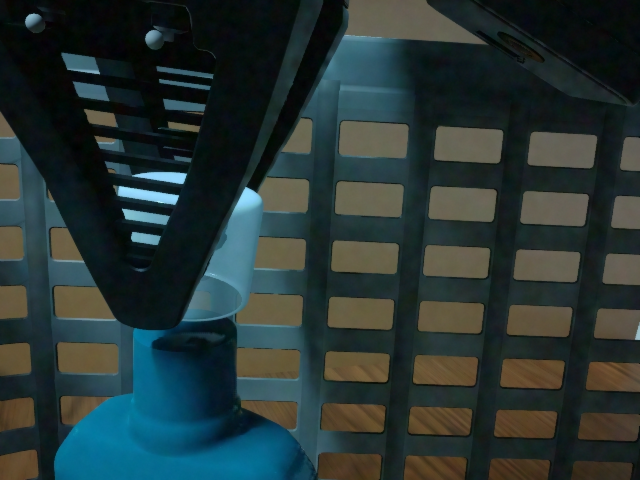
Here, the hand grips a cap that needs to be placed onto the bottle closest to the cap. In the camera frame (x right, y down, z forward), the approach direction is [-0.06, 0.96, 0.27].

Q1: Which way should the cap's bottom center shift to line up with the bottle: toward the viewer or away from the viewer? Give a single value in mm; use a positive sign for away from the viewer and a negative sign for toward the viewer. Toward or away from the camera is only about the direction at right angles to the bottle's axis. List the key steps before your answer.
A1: Bottom at (182, 293), bottle at (185, 325)
Gap along the axis ≈ 9.5 mm
Pushed straight on, it lands at (182, 328)
Its miss has a component of 2.8 px toward the viewer
Scale that way ≈ 1.62 px/mm
Offset = 2.8 / 1.62 = 1.7 mm
Final answer: 1.7
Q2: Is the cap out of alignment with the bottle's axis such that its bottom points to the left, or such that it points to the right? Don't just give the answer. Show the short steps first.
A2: Bottom at (182, 293)
10 mm back along its center line: (186, 255)
If it were straight, that would be at (181, 254)
The difference has a component of 4.5 px to the right
At about 4.22 px/mm, that's 4.5 / 4.22 = 1.1 mm
Its rear end leans asin(1.1 / 10) = 6° that way, so its bottom points to the left
Final answer: Left
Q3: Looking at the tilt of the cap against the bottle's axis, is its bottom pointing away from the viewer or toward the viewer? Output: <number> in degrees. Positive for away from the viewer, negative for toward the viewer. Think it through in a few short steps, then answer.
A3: Bottom at (182, 293)
10 mm back along its center line: (186, 255)
If it were straight, that would be at (181, 254)
The difference has a component of 0.5 px toward the viewer
At about 1.22 px/mm, that's 0.5 / 1.22 = 0.4 mm
Its rear end leans asin(0.4 / 10) = 2° that way, so its bottom points away from the viewer
Final answer: 2
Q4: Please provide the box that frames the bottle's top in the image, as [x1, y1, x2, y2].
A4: [132, 306, 236, 348]
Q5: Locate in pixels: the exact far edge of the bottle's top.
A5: (185, 306)
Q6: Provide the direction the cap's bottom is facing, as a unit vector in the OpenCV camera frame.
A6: [-0.17, 0.94, 0.28]
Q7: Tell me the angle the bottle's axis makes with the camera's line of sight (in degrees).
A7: 66 degrees
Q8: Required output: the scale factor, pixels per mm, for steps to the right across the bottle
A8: 4.0
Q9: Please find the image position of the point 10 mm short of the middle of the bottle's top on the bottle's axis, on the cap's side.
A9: (185, 288)
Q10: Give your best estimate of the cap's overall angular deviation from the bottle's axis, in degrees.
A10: 7 degrees
